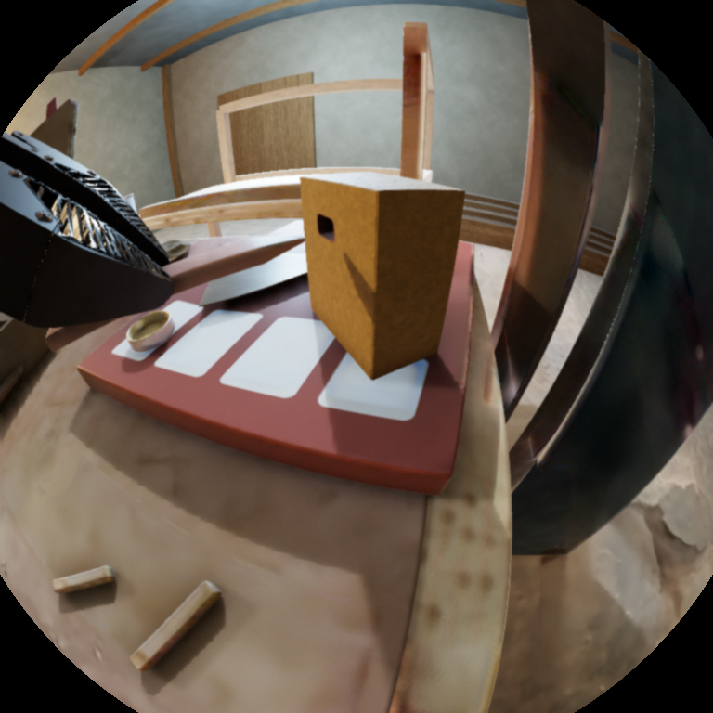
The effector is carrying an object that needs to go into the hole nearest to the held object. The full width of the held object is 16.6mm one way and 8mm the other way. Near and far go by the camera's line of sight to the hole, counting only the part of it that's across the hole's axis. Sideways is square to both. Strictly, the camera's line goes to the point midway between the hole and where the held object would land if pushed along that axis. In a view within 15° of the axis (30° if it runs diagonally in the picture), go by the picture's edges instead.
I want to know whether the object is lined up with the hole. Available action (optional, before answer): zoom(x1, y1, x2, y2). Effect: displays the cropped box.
zoom(210, 160, 410, 360)
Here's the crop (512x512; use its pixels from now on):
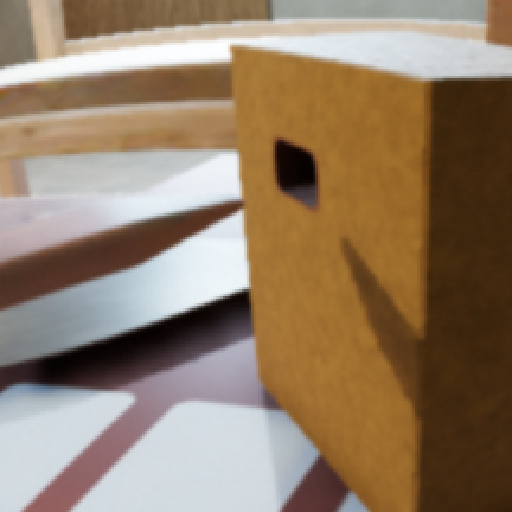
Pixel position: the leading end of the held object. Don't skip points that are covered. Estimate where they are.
(241, 201)
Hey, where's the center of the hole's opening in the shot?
(294, 172)
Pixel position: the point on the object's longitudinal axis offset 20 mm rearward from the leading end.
(133, 228)
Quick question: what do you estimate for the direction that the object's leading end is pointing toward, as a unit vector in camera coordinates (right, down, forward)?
[0.83, -0.37, 0.42]
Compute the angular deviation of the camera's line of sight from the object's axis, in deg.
67
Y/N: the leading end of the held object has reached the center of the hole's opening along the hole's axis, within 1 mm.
No
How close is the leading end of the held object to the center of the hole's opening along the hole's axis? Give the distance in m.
0.0142 m
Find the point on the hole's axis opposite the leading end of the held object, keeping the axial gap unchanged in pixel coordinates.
(224, 185)
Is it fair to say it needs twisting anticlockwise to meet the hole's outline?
Yes
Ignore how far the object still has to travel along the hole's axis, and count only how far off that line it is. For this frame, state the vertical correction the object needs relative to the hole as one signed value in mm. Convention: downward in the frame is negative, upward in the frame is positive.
+3.5 mm
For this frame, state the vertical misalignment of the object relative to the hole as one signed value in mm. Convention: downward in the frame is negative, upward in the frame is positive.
-3.5 mm
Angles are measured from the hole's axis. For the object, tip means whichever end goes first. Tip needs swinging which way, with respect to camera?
Toward the camera.
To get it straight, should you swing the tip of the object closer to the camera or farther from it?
closer
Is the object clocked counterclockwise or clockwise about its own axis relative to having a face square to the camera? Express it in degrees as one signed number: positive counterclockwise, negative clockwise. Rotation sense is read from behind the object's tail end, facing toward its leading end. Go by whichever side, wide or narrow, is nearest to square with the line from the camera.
-24
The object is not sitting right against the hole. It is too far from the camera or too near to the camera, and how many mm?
Too near to the camera, by 8.2 mm.
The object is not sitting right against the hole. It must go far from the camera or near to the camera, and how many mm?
Far from the camera, by 8.2 mm.
